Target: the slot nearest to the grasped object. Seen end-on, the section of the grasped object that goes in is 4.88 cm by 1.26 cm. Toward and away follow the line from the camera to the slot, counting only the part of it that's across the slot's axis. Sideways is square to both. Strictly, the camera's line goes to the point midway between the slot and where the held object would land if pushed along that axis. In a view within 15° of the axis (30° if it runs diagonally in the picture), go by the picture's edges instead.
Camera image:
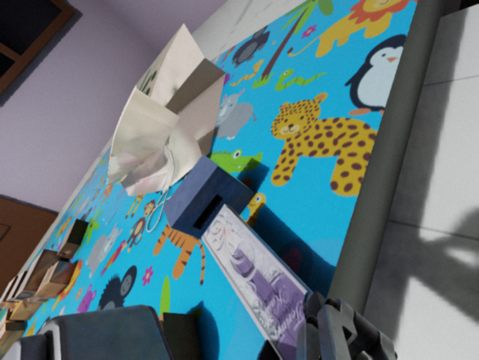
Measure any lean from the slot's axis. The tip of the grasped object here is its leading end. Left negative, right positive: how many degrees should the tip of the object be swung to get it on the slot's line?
2°
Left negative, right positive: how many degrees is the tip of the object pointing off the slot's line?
-2°
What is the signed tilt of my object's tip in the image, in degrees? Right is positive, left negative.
-2°
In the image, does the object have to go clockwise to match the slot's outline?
Yes.
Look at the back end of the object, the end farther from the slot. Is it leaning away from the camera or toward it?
Away
